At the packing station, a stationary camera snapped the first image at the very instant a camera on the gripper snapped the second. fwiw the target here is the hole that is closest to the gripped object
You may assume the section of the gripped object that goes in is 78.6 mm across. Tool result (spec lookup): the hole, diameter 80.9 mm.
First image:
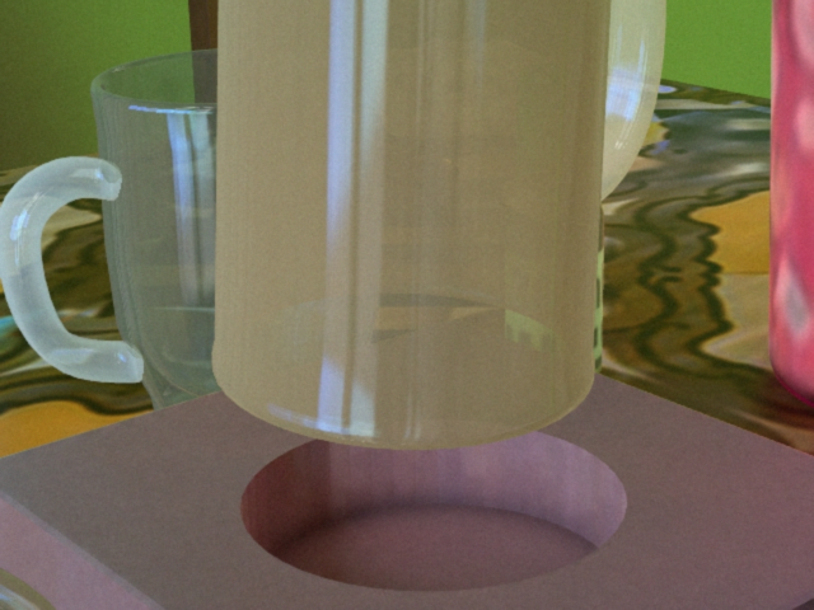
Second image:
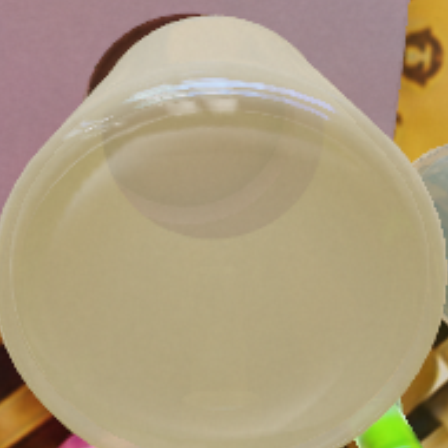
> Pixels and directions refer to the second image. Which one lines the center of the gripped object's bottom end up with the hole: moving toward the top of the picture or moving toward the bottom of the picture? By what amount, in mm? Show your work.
Leading end at (213, 134), hole at (188, 122)
Gap along the axis ≈ 28.8 mm
Pushed straight in, it lands at (206, 118)
Its miss has a component of 3.6 px toward the top of the picture
Scale that way ≈ 2.62 px/mm
Offset = 3.6 / 2.62 = 1.4 mm
So: 1.4 mm down
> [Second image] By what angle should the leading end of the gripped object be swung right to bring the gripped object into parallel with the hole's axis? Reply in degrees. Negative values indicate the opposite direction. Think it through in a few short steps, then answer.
Leading end at (213, 134)
50 mm back along its center line: (214, 174)
If it were straight, that would be at (229, 174)
The difference has a component of 15.1 px left
At about 3.84 px/mm, that's 15.1 / 3.84 = 3.9 mm
Its back end leans asin(3.9 / 50) = 4° that way, so its leading end points right
So: -4
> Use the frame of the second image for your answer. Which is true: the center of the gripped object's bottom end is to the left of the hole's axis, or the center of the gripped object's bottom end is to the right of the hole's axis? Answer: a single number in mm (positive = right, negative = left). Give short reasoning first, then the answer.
Leading end at (213, 134), hole at (188, 122)
Gap along the axis ≈ 28.8 mm
Pushed straight in, it lands at (206, 118)
Its miss has a component of 17.5 px right
Scale that way ≈ 2.67 px/mm
Offset = 17.5 / 2.67 = 6.6 mm
So: 6.6
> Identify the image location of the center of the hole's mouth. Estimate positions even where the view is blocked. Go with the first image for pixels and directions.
(433, 496)
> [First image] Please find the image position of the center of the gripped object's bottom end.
(403, 363)
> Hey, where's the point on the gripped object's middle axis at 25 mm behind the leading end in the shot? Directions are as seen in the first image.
(406, 250)
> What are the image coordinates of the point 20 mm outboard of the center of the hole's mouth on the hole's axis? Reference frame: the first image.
(431, 408)
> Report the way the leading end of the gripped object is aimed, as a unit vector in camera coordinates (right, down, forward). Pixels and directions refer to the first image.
[-0.03, 0.92, 0.39]
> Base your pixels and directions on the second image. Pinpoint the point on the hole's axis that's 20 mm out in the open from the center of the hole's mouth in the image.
(191, 133)
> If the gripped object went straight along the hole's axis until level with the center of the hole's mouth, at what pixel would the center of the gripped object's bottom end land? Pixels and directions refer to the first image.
(406, 489)
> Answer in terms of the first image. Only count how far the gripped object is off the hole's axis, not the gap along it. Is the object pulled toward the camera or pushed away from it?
pushed
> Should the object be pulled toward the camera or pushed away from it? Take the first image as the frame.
pulled
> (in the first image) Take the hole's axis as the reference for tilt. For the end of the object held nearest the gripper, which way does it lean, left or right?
right
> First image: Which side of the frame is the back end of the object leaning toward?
Right
